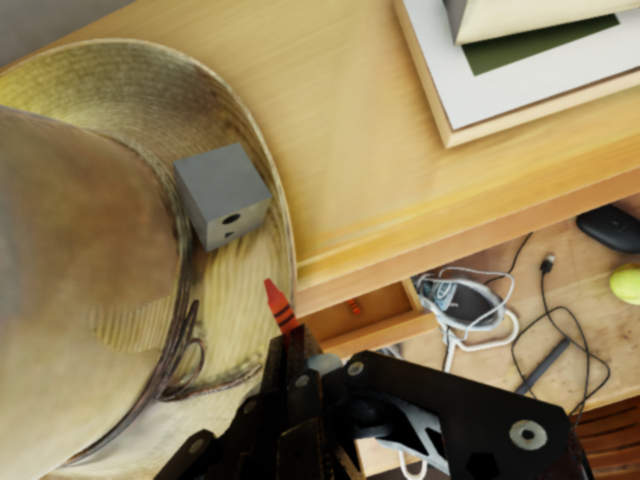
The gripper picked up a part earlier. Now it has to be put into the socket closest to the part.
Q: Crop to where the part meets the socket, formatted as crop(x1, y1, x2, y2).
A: crop(180, 190, 350, 360)
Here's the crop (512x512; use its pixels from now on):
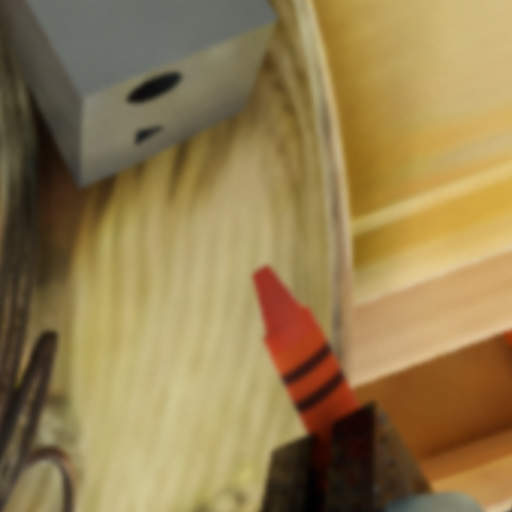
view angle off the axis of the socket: 69°
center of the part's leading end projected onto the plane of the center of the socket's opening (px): (153, 86)
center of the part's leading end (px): (259, 267)
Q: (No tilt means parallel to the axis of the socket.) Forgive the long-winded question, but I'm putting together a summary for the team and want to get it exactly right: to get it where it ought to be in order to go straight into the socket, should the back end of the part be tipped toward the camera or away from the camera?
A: Toward
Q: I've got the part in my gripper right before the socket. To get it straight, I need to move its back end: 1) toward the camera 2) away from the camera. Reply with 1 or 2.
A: 1
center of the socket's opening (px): (154, 88)
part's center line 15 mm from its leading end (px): (301, 353)
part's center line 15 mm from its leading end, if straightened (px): (307, 349)
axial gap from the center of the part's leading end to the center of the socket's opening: 0.035 m
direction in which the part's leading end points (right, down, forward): [-0.46, -0.88, 0.11]
